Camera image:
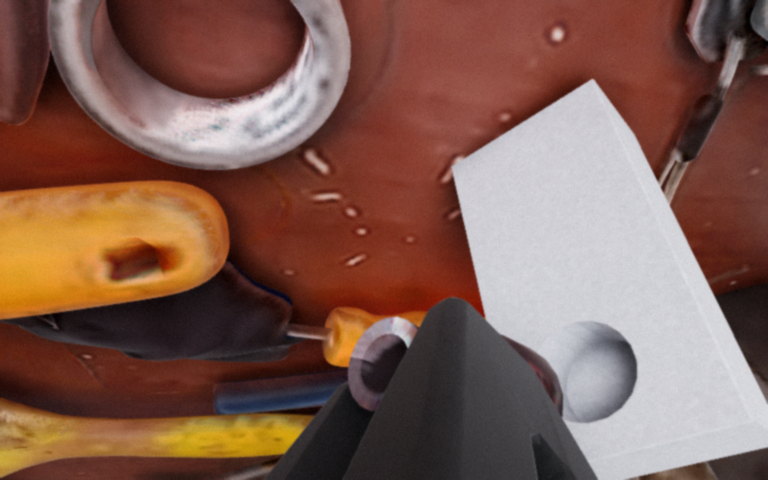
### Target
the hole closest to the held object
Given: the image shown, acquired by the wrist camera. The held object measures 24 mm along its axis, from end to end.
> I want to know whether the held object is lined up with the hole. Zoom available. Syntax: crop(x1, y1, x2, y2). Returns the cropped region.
crop(308, 20, 768, 480)
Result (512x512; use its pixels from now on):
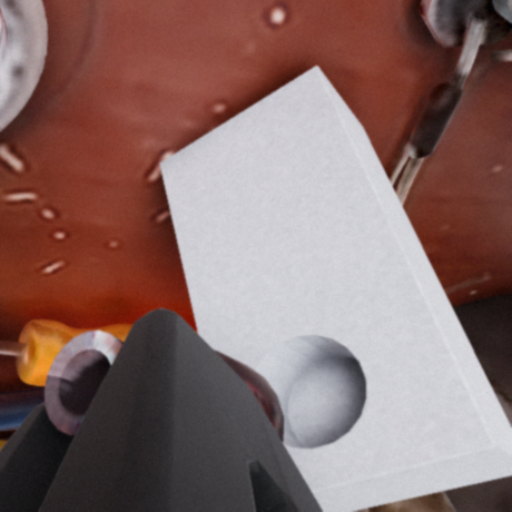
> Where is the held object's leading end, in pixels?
(222, 430)
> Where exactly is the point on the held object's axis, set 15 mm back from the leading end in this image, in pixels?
(148, 402)
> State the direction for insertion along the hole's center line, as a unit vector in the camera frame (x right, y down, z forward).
[0.66, 0.37, 0.66]
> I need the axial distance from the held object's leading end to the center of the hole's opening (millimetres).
31
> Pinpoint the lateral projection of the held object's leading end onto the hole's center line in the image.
(201, 339)
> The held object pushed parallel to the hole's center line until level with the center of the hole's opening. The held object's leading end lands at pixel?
(327, 464)
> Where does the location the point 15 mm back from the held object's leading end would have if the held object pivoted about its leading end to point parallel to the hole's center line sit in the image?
(145, 405)
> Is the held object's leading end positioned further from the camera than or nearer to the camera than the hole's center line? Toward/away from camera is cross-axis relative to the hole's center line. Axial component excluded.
Nearer
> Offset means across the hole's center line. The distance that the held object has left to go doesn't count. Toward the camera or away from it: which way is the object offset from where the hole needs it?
Toward
